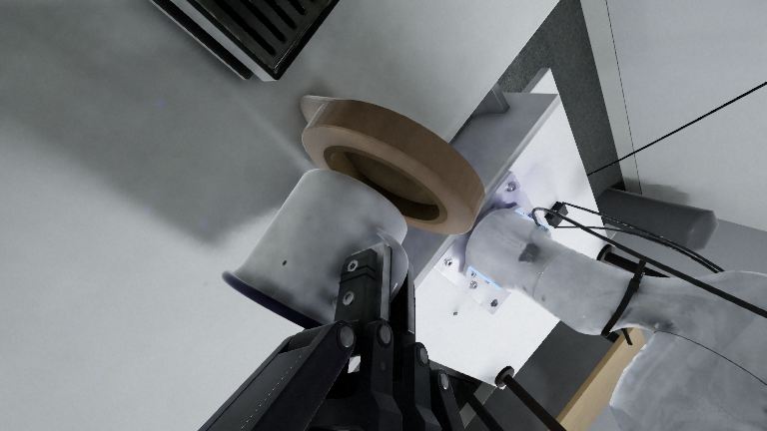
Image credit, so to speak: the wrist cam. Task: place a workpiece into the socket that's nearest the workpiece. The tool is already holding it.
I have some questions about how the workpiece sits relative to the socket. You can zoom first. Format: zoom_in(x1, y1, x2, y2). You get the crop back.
zoom_in(230, 120, 530, 420)
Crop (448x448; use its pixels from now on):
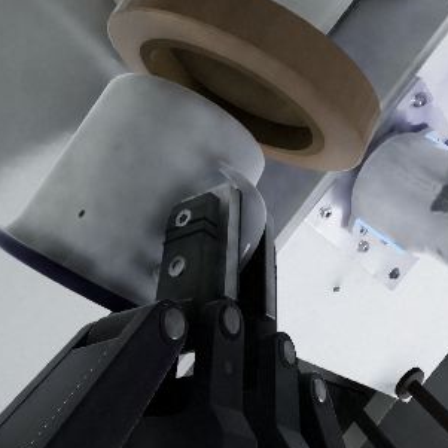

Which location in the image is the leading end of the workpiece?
(190, 123)

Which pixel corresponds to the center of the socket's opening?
(229, 104)

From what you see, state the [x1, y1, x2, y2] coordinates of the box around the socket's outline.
[150, 47, 312, 150]

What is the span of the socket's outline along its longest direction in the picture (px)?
183 px

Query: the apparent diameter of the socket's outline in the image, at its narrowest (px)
56 px

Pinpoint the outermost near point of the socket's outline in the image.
(249, 76)

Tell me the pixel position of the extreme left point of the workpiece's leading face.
(118, 82)

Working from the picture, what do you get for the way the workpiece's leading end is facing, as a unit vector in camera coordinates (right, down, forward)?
[0.44, -0.83, 0.33]

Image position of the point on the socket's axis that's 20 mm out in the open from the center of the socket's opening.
(208, 141)

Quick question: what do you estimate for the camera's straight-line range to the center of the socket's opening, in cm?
19.8 cm

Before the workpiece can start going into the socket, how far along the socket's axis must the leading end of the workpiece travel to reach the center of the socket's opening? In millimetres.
15.0 mm

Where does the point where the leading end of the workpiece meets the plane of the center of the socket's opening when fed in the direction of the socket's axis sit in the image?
(205, 96)

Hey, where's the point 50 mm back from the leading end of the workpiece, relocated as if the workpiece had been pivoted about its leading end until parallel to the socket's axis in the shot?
(135, 218)

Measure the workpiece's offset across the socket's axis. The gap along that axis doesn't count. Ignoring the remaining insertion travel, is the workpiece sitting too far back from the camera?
Yes.

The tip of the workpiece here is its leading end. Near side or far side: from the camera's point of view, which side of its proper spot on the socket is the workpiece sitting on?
Far side

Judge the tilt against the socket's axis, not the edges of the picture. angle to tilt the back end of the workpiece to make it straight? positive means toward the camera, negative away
-6°

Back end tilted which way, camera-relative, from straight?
Toward the camera.
